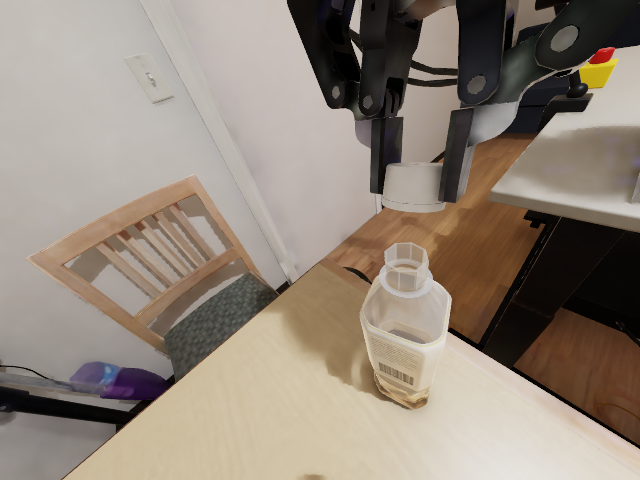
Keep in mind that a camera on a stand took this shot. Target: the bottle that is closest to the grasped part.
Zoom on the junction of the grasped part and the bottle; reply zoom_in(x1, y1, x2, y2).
zoom_in(330, 130, 500, 300)
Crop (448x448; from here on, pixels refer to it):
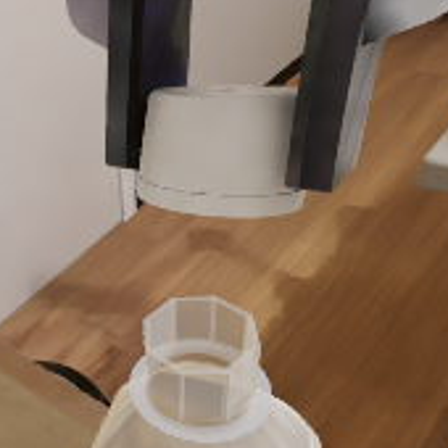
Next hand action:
Tilt the grasped part's back end 5 degrees left and 20 degrees to the near side, pivoting on its bottom. Move the grasped part 2.4 mm left and 10.3 mm to the near side. Then guide it straight on.
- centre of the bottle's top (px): (199, 332)
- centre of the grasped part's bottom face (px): (216, 198)
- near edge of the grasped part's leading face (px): (219, 218)
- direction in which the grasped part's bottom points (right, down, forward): [0.03, 0.92, 0.40]
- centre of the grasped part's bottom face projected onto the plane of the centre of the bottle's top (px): (211, 302)
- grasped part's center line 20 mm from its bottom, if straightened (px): (220, 106)
